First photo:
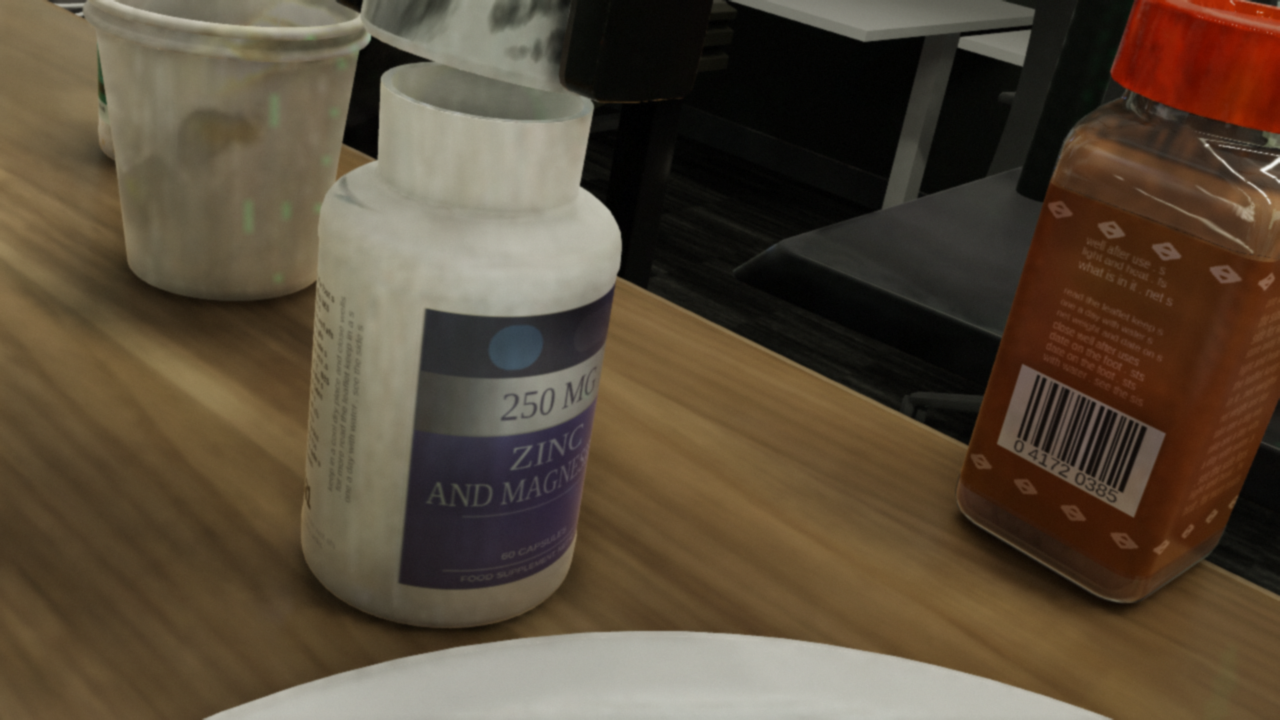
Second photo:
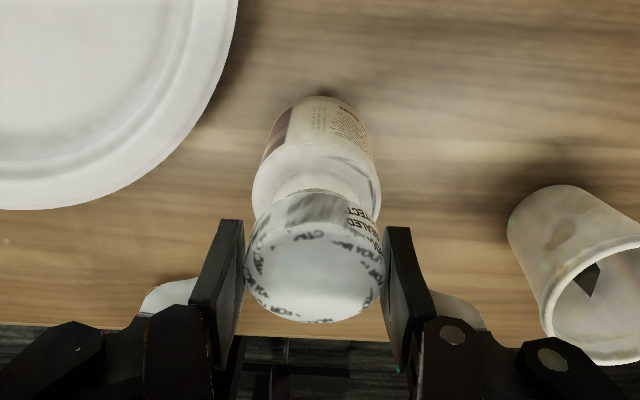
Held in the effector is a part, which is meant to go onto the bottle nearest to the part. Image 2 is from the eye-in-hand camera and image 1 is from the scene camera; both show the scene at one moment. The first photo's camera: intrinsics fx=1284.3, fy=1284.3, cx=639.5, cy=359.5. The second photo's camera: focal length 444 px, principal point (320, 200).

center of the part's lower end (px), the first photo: (492, 61)
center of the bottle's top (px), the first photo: (488, 90)
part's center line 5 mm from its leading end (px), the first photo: (499, 27)
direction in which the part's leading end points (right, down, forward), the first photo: [-0.26, 0.92, 0.30]
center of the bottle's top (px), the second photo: (315, 232)
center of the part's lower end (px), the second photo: (315, 240)
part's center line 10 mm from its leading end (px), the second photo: (314, 263)
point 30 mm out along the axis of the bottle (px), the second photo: (312, 294)
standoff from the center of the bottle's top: 4.1 mm
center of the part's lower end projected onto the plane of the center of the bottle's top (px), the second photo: (315, 233)
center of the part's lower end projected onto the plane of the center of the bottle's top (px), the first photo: (489, 89)

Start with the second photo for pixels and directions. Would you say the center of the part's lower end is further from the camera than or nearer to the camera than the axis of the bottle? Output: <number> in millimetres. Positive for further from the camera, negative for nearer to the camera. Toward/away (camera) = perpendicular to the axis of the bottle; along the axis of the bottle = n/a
0.3

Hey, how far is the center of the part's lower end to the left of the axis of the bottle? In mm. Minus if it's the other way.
-0.2

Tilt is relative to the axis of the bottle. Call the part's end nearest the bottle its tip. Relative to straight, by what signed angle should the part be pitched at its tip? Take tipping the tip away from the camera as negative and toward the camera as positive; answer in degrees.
-9°
